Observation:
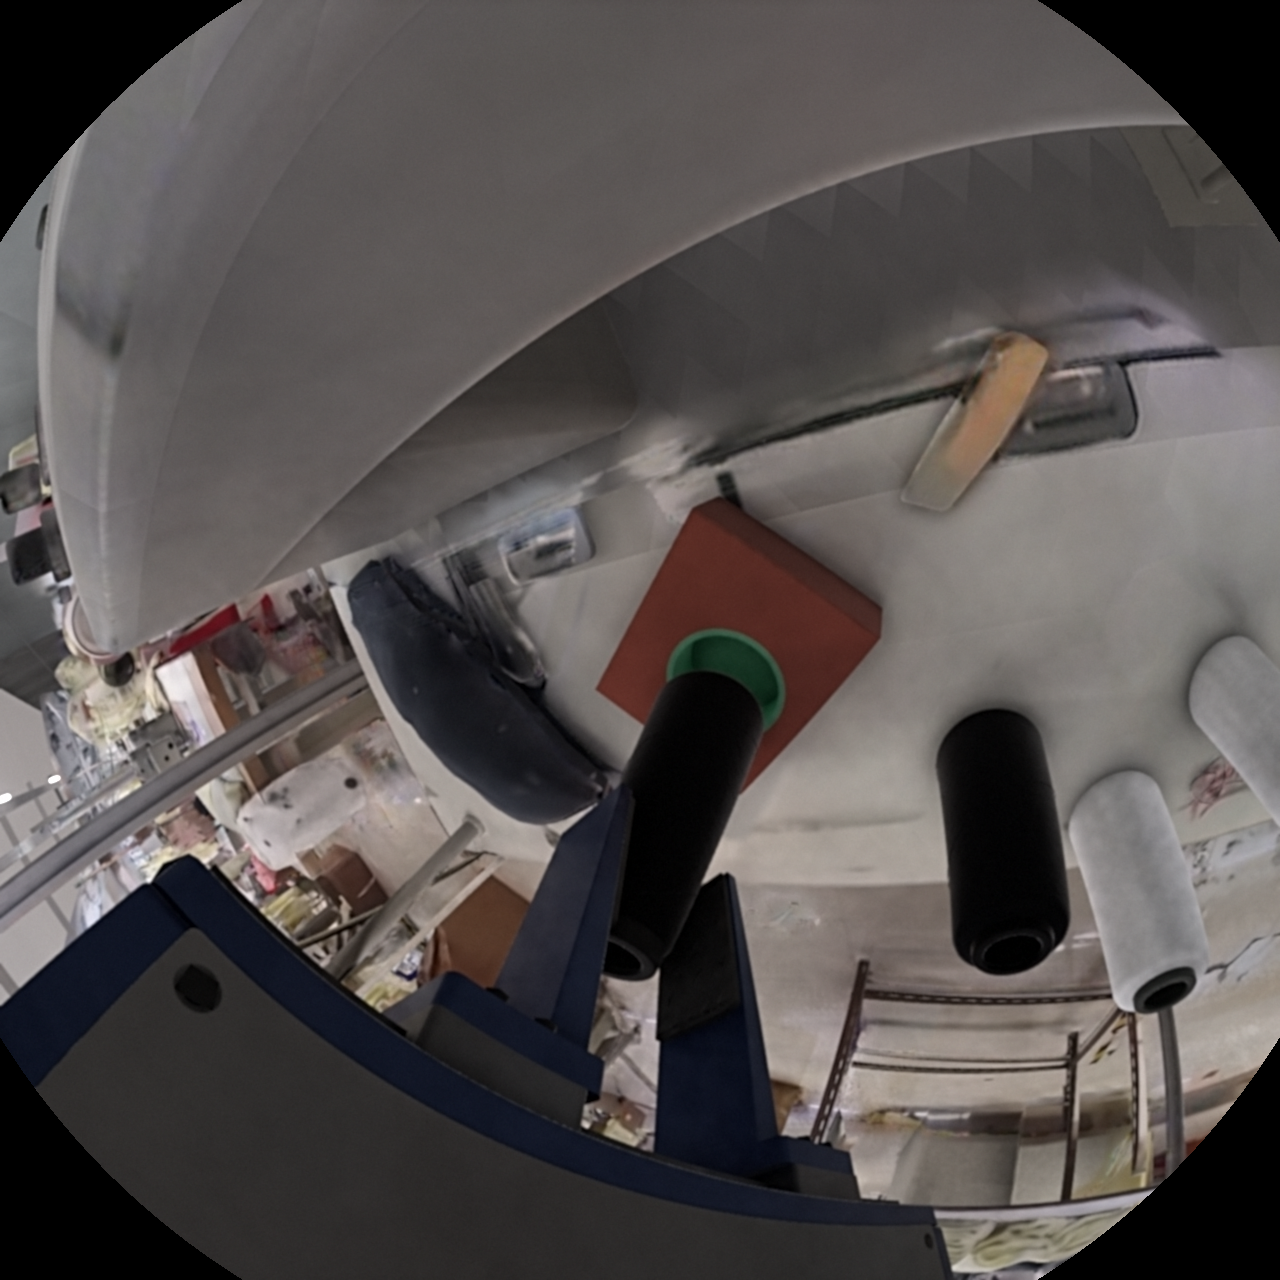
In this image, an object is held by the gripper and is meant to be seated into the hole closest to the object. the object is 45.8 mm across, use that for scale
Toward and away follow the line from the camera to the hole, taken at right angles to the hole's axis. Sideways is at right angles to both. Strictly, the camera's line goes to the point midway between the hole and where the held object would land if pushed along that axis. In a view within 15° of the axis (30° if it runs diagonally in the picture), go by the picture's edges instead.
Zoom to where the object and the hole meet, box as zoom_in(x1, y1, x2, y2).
zoom_in(340, 480, 870, 1010)
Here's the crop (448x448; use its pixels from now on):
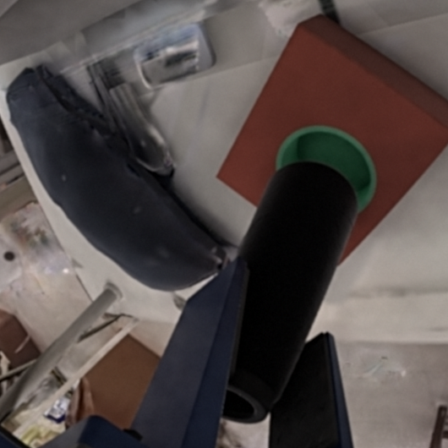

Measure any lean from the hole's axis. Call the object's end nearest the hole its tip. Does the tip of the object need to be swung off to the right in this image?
Yes.

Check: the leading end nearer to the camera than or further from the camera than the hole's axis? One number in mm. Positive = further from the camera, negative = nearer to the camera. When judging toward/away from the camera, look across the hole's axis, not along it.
7.7

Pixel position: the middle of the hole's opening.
[324, 175]

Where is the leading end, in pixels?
[313, 197]

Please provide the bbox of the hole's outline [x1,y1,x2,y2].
[281, 131, 370, 215]

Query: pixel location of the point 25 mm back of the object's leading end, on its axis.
[300, 229]

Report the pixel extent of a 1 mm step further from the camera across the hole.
1.7

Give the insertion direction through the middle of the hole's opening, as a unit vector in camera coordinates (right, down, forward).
[0.44, -0.38, 0.81]

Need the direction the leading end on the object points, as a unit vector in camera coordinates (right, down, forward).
[0.34, -0.44, 0.83]

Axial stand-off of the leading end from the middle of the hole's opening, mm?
10.1 mm

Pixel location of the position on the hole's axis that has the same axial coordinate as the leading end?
[318, 185]

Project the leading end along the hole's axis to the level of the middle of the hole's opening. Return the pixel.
[319, 187]
